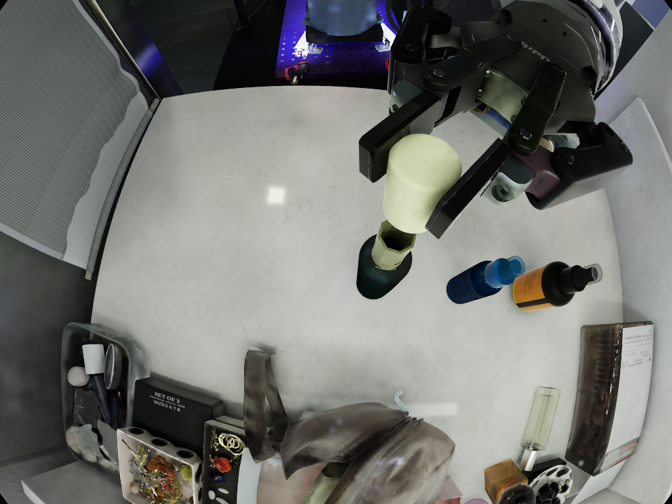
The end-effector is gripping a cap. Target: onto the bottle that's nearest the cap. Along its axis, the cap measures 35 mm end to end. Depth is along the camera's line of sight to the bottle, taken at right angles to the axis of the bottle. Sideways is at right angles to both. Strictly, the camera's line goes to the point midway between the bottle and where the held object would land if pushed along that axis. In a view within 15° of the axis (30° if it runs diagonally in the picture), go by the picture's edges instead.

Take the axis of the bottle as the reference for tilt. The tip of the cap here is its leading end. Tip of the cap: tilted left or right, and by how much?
Right by 4°
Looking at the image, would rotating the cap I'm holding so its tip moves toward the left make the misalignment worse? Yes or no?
No
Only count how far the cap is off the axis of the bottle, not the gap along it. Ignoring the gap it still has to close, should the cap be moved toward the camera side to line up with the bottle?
Yes
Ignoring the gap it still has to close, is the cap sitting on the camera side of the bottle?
No
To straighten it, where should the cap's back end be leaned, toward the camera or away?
It should be leaned toward the camera.
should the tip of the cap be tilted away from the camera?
yes
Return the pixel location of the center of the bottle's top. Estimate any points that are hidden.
(397, 234)
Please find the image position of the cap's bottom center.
(411, 208)
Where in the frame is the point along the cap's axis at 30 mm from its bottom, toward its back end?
(427, 167)
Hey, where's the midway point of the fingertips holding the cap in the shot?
(400, 191)
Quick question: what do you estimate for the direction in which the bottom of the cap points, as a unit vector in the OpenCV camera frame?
[0.05, 0.33, 0.94]
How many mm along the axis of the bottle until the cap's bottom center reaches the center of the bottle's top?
27.9 mm
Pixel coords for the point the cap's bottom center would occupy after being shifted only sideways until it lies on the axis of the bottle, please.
(409, 213)
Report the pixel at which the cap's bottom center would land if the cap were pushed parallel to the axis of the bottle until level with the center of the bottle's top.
(399, 229)
